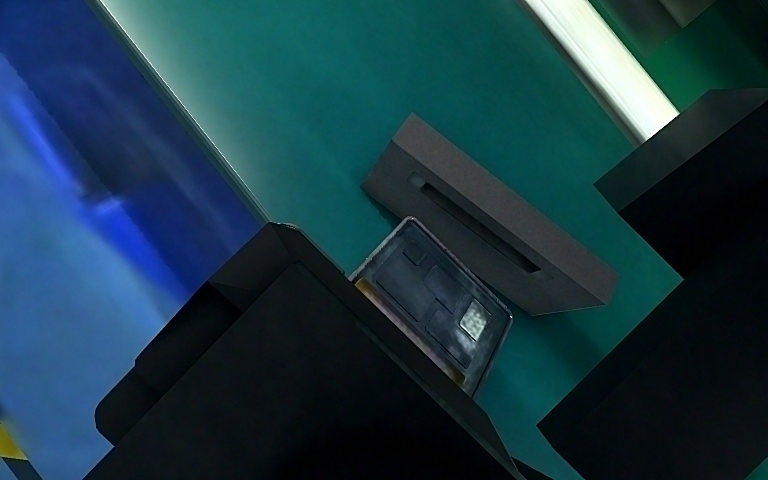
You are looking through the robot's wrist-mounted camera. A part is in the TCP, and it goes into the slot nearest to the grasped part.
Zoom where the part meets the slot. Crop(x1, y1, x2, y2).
crop(350, 90, 660, 400)
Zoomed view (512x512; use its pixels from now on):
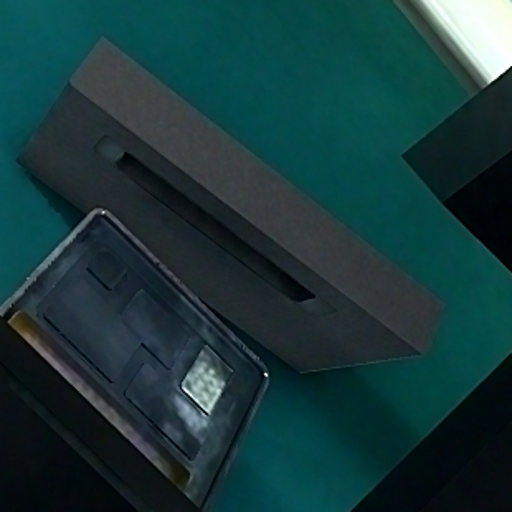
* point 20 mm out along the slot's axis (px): [190, 275]
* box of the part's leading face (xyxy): [93, 205, 271, 375]
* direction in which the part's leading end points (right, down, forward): [0.53, -0.55, 0.64]
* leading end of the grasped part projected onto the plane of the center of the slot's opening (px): [215, 231]
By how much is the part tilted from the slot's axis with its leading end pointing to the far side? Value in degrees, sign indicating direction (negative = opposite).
19
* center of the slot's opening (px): [214, 230]
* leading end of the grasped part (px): [181, 292]
